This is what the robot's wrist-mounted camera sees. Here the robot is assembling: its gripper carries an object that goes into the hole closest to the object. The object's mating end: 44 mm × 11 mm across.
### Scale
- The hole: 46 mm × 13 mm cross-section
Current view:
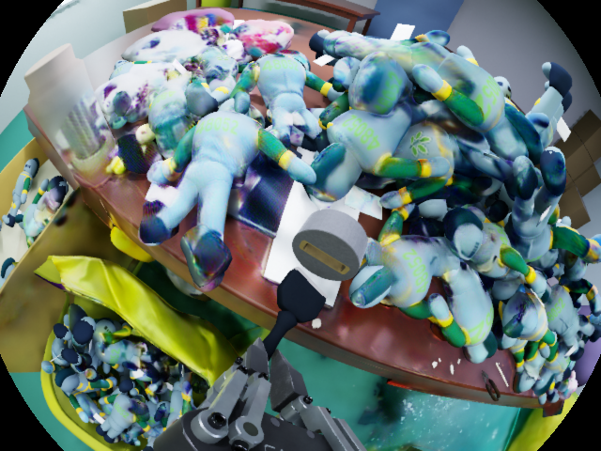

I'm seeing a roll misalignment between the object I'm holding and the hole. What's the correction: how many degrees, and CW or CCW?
21° CCW
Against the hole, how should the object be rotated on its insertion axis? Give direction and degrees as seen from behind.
Anticlockwise 21°
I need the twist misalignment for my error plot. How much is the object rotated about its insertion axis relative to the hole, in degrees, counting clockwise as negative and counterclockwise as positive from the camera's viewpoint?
-21°
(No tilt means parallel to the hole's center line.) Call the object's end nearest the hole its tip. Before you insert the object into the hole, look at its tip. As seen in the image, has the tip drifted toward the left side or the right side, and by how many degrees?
The right side, 4 degrees
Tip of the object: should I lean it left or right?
Left.
